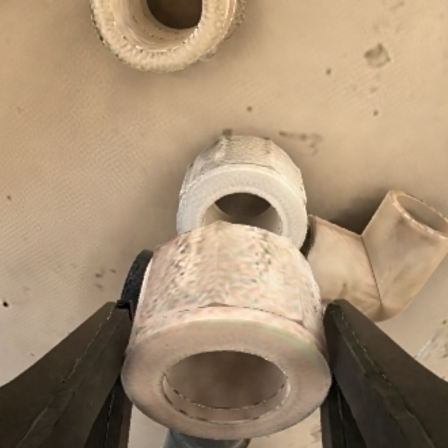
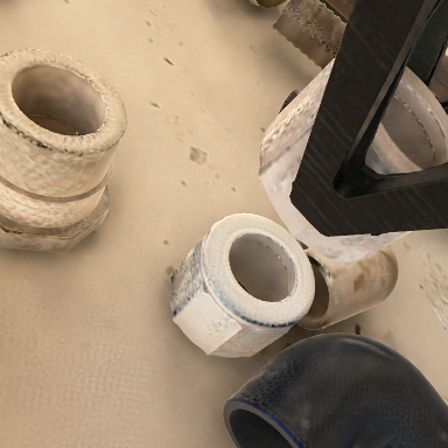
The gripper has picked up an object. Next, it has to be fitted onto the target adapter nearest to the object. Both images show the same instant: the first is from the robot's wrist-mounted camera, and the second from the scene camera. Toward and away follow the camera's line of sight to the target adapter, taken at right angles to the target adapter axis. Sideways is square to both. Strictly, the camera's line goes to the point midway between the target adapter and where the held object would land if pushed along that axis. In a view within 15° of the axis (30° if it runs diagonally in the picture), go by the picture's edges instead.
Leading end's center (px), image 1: (228, 292)
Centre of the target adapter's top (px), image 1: (241, 227)
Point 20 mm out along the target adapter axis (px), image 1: (239, 267)
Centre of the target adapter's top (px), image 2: (263, 266)
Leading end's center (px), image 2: (323, 191)
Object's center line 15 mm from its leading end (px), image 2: (369, 156)
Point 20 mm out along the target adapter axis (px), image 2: (301, 231)
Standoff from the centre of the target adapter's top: 35.7 mm
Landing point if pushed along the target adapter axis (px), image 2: (250, 261)
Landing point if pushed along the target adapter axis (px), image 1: (234, 215)
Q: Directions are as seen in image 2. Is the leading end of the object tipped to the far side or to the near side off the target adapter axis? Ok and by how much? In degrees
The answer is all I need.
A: Near side, 1.9°
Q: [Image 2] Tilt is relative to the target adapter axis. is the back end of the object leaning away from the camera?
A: yes
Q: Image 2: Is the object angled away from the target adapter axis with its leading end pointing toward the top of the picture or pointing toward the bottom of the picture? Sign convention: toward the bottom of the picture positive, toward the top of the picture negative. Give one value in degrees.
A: -5.6
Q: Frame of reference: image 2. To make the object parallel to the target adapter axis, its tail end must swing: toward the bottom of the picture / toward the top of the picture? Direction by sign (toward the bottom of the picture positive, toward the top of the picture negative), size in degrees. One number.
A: -5.6
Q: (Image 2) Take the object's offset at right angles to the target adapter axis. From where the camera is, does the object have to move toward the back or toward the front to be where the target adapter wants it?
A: back
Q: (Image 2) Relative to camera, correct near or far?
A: Far
